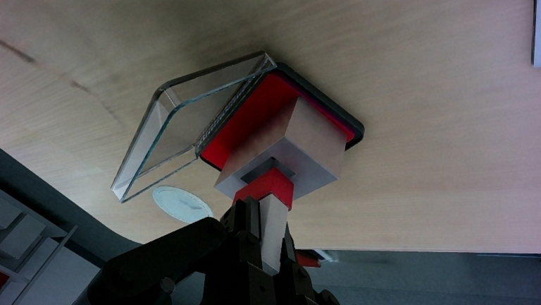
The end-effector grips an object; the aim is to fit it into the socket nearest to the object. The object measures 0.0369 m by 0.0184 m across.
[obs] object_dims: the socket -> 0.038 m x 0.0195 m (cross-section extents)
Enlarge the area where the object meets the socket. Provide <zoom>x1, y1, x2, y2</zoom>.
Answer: <zoom>230, 120, 340, 230</zoom>
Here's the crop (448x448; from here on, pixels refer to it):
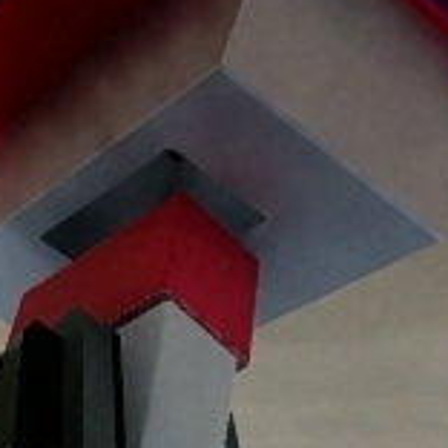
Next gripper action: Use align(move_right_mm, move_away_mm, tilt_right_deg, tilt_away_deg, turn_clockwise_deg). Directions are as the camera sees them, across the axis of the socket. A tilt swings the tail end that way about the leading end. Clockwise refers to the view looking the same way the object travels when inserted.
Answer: align(-1.4, -5.6, -5, 13, -7)
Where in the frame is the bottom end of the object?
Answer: (138, 279)
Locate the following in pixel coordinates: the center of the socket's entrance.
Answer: (147, 229)
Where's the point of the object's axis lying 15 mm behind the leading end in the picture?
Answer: (123, 346)
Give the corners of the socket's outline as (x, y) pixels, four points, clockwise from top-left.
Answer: (37, 237), (170, 146), (268, 219), (127, 299)
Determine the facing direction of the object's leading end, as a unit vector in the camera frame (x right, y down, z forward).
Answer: [0.13, -0.58, 0.80]
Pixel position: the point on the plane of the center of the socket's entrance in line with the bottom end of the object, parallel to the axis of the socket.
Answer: (148, 250)
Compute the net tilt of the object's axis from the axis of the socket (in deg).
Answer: 14°
